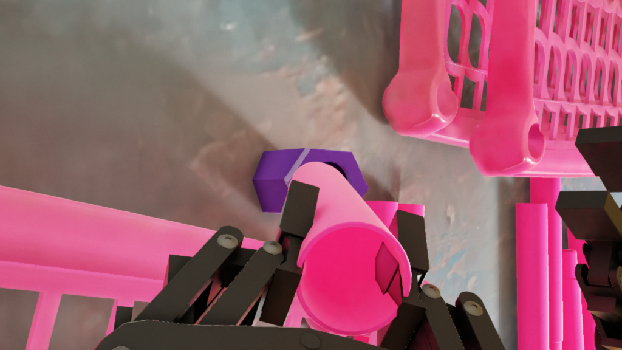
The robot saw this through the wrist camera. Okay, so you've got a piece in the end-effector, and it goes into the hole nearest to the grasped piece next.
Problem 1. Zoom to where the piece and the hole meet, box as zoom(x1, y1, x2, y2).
zoom(220, 110, 360, 250)
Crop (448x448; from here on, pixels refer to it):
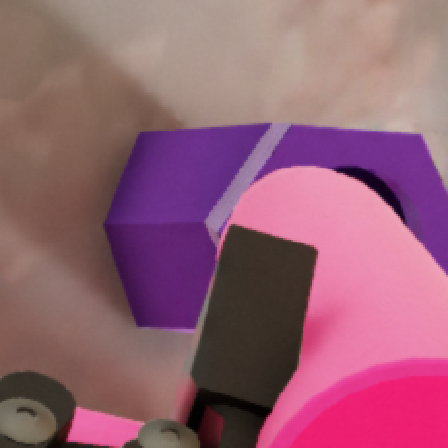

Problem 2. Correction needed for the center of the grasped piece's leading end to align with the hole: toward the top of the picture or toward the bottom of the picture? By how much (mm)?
Down, 1.8 mm

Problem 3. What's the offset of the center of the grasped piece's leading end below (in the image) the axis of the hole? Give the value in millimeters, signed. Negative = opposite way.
-1.8

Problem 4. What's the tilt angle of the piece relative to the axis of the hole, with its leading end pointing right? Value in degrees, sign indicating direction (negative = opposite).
4

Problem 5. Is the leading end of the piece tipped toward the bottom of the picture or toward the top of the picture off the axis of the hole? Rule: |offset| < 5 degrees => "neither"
neither

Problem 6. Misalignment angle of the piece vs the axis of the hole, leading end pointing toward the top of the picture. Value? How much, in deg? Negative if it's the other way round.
4
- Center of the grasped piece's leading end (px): [303, 244]
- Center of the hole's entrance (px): [348, 242]
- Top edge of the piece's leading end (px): [304, 164]
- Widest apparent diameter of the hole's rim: 154 px
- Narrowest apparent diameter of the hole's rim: 150 px
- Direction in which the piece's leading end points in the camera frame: [-0.04, -0.11, 0.99]

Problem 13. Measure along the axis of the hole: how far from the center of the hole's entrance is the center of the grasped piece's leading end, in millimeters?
Can't tell exactly when looking along the axis: probably 6 to 42 mm. A side view would settle it.
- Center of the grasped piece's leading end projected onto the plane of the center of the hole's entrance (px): [280, 231]
